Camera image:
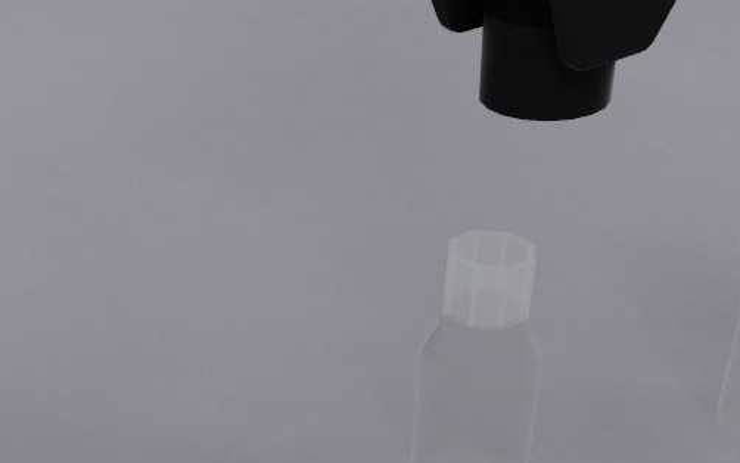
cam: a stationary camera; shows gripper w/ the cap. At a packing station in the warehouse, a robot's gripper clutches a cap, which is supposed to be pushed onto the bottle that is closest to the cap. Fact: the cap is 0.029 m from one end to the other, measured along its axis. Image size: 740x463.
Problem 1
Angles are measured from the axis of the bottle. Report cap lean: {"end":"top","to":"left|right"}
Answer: {"end":"top","to":"left"}
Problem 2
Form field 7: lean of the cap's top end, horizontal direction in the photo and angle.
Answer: Left, 2°
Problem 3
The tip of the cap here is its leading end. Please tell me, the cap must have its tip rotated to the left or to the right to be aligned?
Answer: To the left.
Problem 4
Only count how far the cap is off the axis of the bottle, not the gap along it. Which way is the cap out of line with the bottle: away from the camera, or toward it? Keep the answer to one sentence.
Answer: It is out of line away from the camera.
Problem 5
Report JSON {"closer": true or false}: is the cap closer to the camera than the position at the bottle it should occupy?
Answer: {"closer": false}
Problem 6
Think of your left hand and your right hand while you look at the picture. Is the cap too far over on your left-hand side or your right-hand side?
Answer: It's too far over on the right-hand side.
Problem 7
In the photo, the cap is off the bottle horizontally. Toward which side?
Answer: The right side
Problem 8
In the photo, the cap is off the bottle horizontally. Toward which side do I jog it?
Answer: The left side
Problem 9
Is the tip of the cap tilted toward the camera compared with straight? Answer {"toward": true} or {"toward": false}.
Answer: {"toward": false}
